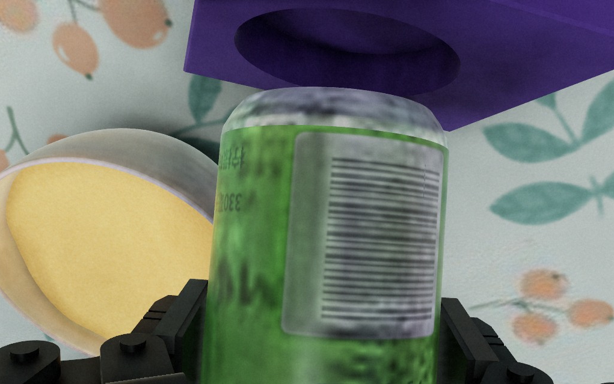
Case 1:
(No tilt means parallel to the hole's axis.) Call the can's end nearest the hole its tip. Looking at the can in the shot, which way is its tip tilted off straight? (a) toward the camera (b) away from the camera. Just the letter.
a
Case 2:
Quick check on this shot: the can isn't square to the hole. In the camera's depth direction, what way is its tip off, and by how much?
Toward the camera, 3°
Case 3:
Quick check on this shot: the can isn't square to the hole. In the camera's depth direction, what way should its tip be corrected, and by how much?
Away from the camera, 3°
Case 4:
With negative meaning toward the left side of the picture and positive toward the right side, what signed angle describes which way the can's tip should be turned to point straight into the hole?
+4°
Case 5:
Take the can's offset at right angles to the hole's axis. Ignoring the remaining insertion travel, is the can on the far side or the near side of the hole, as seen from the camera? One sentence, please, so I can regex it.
It is on the near side.
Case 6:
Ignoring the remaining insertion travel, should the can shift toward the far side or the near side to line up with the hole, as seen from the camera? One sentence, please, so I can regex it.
It should shift toward the far side.
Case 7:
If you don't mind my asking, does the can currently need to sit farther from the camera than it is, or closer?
farther
